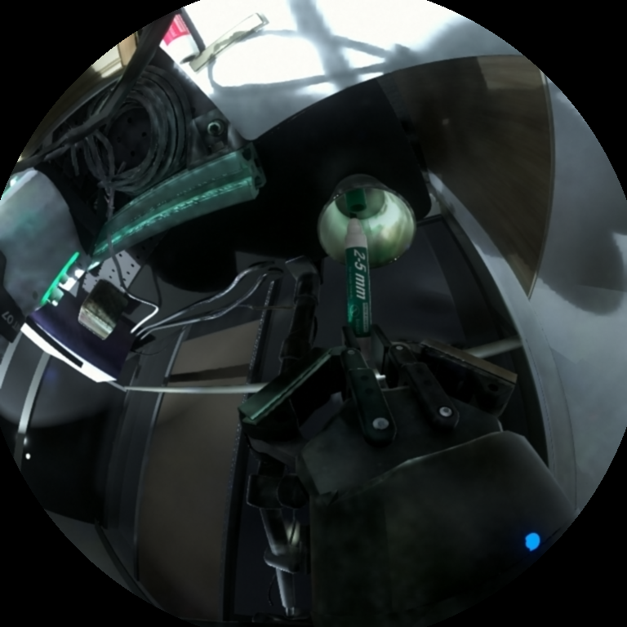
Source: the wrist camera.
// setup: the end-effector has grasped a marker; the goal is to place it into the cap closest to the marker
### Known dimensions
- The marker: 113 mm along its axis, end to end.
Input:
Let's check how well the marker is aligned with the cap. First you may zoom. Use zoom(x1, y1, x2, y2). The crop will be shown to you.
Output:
zoom(300, 160, 400, 260)
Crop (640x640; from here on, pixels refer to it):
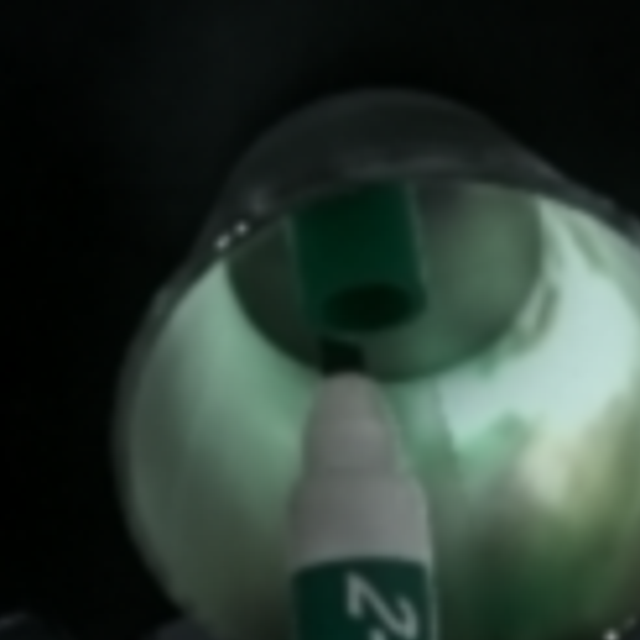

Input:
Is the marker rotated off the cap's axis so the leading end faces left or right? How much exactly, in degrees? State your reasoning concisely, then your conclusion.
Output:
Leading end at (336, 336)
30 mm back along its center line: (354, 569)
If it were straight, that would be at (372, 561)
The difference has a component of 18.8 px left
At about 8.48 px/mm, that's 18.8 / 8.48 = 2.2 mm
Its back end leans asin(2.2 / 30) = 4° that way, so its leading end points right
Answer: 4° right

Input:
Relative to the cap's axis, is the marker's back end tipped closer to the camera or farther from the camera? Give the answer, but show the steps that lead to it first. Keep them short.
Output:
If it were straight, the marker would be seen about 62° from end-on
It's seen about 67° from end-on
Its back end leans 67 - 62 = 5° farther from the camera, so its leading end points closer to the camera
Answer: farther

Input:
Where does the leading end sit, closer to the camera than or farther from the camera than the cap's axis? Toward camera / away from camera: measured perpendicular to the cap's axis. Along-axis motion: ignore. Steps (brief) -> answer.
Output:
Leading end at (336, 336), cap at (366, 308)
Gap along the axis ≈ 5.6 mm
Pushed straight in, it lands at (329, 298)
Its miss has a component of 15.3 px closer to the camera
Scale that way ≈ 3.88 px/mm
Offset = 15.3 / 3.88 = 3.9 mm
Answer: closer

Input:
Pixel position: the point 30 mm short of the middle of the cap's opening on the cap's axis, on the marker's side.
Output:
(403, 524)

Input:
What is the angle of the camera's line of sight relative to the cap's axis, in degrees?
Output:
61

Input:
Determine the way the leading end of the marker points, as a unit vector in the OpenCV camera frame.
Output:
[-0.04, -1.00, -0.03]

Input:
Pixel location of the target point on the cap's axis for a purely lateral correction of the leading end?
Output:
(373, 346)

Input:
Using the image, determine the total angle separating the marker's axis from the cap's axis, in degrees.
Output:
7
